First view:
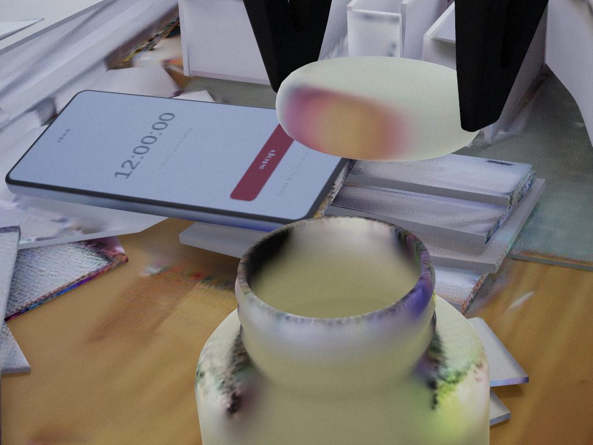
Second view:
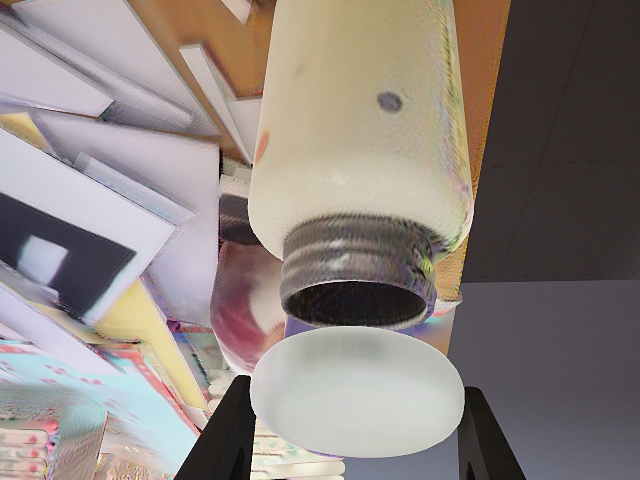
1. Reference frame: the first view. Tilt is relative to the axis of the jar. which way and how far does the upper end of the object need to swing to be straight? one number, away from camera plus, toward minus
-11°
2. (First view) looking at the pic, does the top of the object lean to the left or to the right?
right
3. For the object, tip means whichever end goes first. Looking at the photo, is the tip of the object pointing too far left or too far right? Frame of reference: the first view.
It's pointing too far left.
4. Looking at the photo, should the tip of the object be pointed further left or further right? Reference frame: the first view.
It should be pointed further right.
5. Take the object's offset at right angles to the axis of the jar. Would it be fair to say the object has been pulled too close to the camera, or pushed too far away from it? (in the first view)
pushed
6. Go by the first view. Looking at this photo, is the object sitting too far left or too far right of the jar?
It's sitting too far right.
